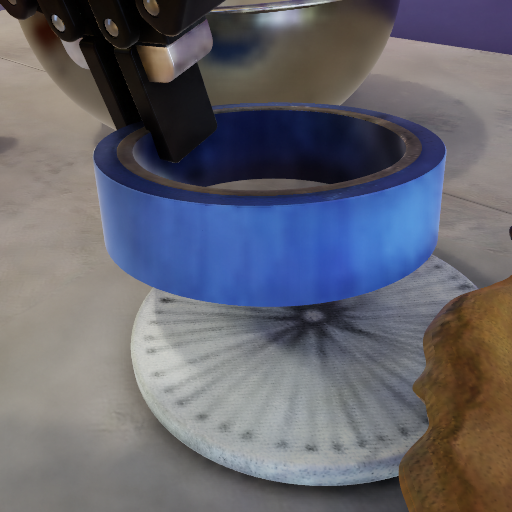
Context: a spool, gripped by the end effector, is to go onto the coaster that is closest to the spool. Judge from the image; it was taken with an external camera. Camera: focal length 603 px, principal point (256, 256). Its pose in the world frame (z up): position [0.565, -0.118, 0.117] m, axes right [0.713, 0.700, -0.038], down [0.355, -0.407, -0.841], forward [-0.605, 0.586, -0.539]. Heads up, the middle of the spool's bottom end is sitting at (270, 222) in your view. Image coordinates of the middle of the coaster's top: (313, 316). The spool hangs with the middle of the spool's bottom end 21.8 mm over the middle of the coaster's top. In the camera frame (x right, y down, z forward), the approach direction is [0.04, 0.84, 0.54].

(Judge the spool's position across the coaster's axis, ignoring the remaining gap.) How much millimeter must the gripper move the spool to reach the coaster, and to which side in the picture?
12.3 mm to the right
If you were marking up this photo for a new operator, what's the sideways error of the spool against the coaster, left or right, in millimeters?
Left, 12.3 mm
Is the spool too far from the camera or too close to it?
Too far from the camera, by 16.4 mm.
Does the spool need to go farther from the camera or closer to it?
Closer to the camera, by 16.4 mm.
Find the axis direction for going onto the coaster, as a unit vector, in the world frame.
[0.00, 0.00, -1.00]
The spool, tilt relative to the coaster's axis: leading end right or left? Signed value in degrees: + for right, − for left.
-1
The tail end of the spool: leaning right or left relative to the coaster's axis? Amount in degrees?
1° right
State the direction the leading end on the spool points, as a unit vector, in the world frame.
[0.06, -0.09, -0.99]
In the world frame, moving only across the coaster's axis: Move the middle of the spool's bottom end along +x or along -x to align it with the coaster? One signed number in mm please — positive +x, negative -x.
+20.1
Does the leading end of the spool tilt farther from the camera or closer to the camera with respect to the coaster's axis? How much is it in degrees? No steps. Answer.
6° closer
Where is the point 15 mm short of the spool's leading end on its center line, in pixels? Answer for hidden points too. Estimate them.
(269, 173)
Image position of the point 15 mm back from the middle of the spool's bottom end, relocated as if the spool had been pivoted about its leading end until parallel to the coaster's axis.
(268, 175)
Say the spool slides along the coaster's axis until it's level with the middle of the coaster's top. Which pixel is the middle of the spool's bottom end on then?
(271, 283)
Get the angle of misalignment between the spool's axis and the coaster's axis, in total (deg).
6
